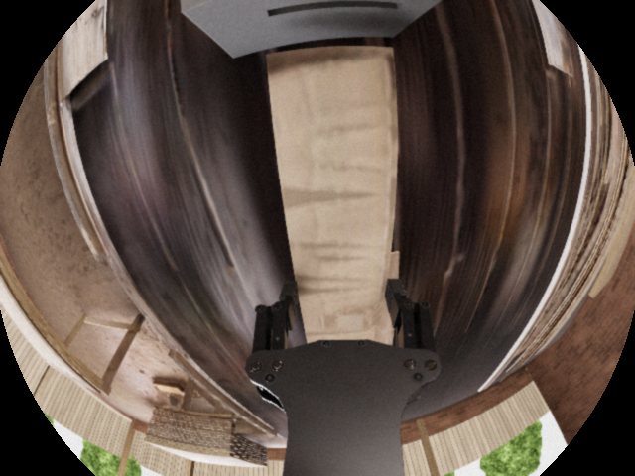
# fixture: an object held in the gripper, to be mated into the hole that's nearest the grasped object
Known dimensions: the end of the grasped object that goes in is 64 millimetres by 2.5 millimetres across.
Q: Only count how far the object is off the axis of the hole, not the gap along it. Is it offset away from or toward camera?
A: Away
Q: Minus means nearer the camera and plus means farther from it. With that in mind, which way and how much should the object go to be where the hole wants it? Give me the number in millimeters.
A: -3 mm
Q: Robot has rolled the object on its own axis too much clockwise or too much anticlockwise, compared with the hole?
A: anticlockwise
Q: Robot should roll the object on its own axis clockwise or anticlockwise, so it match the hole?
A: clockwise
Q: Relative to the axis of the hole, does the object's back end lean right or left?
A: Left
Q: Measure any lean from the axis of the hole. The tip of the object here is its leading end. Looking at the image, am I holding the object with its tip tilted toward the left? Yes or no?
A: No
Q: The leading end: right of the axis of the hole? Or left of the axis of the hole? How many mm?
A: Left, 9 mm
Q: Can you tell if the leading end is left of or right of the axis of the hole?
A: Left
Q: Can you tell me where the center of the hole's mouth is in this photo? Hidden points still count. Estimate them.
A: x=337, y=4
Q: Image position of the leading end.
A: x=329, y=46
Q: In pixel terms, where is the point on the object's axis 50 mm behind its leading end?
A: x=336, y=138
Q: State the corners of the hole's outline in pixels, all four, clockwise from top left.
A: x=266, y=10, x=403, y=3, x=397, y=8, x=268, y=16
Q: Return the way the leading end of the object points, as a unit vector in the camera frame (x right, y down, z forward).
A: [-0.08, -0.87, -0.48]
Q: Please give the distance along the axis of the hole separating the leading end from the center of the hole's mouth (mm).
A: 24 mm
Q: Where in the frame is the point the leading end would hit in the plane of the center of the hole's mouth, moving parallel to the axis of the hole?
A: x=320, y=9
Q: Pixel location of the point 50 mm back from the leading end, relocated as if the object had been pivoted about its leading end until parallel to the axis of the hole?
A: x=346, y=137
